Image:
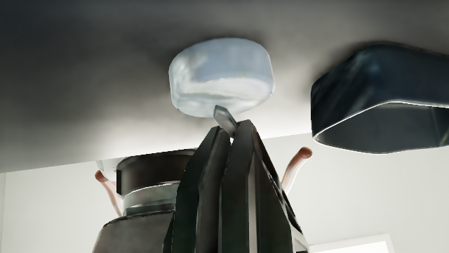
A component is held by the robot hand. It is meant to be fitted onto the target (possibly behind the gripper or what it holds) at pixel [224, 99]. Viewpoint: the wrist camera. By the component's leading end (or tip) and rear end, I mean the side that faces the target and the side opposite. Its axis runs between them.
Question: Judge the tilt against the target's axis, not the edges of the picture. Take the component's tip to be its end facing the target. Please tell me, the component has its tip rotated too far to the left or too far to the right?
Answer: Too far to the right.
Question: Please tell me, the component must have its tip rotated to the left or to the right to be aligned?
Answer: To the left.
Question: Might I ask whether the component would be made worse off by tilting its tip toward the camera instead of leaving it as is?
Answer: No
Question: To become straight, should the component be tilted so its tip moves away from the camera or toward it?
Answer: It should be tilted so its tip moves toward the camera.
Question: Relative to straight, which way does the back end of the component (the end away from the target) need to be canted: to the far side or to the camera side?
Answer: Far side
